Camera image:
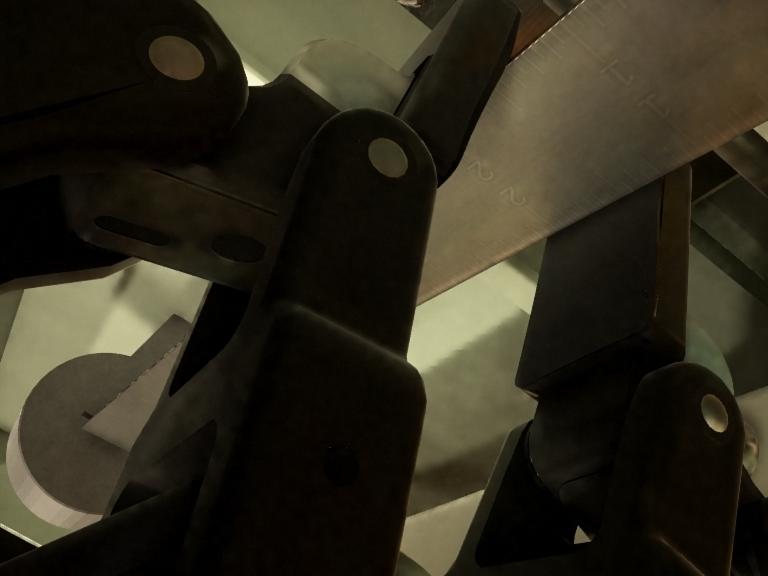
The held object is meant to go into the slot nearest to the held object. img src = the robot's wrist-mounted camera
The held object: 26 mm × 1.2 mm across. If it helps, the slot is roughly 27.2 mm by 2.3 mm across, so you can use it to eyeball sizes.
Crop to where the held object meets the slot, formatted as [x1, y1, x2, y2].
[40, 340, 200, 500]
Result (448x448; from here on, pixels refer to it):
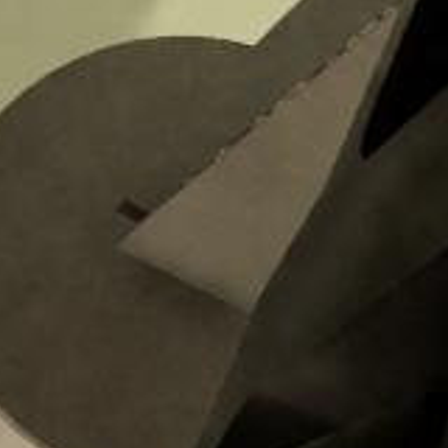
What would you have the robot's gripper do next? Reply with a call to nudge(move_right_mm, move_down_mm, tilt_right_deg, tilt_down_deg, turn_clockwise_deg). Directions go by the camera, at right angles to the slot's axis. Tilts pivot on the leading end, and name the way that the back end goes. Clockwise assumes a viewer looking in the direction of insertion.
nudge(0.3, -6.6, -1, -7, 6)
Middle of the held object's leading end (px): (194, 281)
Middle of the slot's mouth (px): (196, 250)
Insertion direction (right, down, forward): [-0.52, 0.43, 0.73]
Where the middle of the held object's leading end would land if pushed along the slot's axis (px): (186, 291)
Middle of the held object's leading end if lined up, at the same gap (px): (204, 240)
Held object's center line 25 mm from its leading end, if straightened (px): (236, 234)
